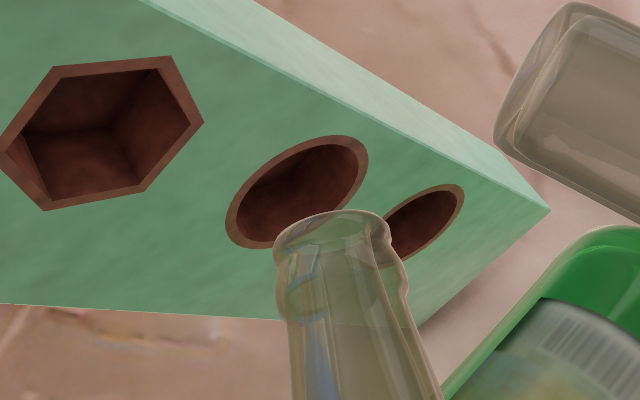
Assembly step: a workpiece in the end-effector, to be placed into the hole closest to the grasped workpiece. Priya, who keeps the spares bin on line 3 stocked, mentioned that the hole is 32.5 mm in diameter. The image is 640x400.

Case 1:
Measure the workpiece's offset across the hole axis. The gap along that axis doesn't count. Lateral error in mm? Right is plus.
0.8 mm
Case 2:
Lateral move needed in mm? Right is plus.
-0.8 mm
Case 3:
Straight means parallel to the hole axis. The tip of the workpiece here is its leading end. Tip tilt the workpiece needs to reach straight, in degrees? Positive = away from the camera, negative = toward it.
+2°
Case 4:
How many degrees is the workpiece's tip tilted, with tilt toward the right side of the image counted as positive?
20°
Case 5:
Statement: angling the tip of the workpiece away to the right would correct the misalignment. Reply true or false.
false
